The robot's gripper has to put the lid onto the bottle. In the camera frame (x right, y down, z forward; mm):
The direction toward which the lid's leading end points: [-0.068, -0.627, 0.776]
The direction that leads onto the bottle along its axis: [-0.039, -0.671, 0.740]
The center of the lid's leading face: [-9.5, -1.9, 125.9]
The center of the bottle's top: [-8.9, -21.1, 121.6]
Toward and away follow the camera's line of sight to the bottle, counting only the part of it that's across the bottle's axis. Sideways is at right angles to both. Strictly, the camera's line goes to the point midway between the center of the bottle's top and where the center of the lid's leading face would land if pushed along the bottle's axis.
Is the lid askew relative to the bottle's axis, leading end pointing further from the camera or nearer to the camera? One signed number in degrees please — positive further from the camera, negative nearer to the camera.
+3

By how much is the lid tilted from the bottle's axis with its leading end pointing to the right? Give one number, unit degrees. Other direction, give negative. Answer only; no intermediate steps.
-1

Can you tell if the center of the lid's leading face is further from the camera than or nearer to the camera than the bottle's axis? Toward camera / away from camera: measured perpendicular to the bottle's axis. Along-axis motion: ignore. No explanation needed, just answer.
Further
